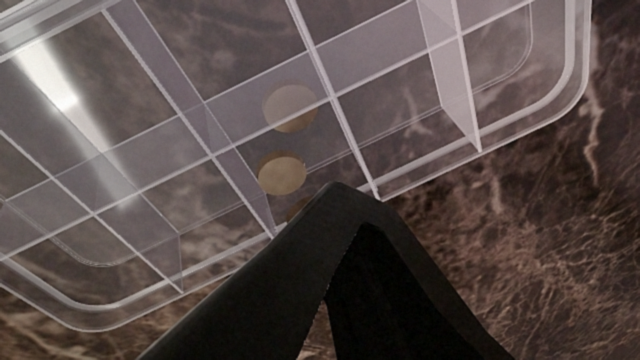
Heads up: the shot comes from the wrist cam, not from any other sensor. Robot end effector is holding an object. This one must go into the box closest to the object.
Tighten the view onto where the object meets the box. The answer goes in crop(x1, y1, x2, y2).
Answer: crop(160, 20, 500, 360)
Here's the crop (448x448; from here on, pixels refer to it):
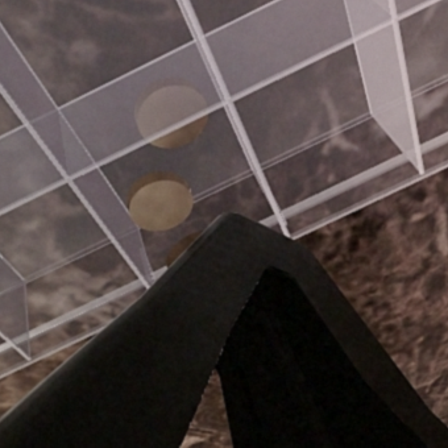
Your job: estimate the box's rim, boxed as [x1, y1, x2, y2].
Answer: [72, 104, 286, 298]
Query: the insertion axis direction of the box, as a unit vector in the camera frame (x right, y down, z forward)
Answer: [-0.26, -0.63, 0.73]
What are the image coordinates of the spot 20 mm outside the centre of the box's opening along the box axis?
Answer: (225, 307)
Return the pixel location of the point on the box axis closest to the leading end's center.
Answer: (193, 222)
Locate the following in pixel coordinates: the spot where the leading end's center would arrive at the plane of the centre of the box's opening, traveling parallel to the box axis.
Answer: (197, 238)
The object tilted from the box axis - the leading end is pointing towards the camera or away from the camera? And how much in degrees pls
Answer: 4 degrees towards
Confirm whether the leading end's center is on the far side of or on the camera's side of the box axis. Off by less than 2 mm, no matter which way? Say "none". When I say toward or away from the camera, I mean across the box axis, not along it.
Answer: Far side
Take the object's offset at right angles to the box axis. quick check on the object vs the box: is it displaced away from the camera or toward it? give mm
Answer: away from the camera, 6.0 mm
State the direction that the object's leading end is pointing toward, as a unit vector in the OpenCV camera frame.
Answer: [-0.26, -0.69, 0.68]
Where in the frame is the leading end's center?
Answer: (201, 249)
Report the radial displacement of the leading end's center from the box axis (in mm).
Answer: 6.0
